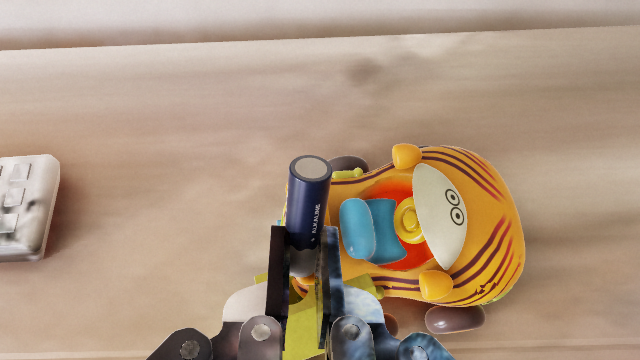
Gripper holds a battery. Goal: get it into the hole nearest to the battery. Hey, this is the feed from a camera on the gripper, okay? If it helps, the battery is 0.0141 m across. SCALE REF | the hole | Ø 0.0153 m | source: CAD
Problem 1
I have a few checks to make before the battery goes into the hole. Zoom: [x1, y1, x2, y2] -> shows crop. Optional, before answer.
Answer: [180, 130, 390, 340]
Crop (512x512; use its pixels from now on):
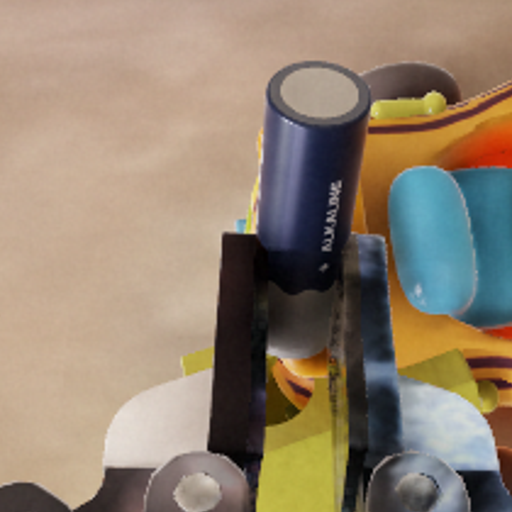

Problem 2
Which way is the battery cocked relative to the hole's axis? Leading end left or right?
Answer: Left

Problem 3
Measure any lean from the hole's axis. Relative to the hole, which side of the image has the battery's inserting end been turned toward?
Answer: Left

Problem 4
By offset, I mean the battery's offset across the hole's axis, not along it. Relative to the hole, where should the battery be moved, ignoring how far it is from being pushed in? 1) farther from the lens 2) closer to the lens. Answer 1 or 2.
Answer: 1

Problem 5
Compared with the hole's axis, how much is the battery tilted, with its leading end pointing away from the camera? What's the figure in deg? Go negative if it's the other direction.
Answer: 8
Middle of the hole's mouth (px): (273, 390)
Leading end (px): (290, 329)
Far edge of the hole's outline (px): (262, 359)
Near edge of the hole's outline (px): (284, 422)
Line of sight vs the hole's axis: 39 degrees
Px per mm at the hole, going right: 5.5
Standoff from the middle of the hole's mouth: 24 mm
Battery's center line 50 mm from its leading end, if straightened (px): (204, 90)
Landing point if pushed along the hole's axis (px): (321, 414)
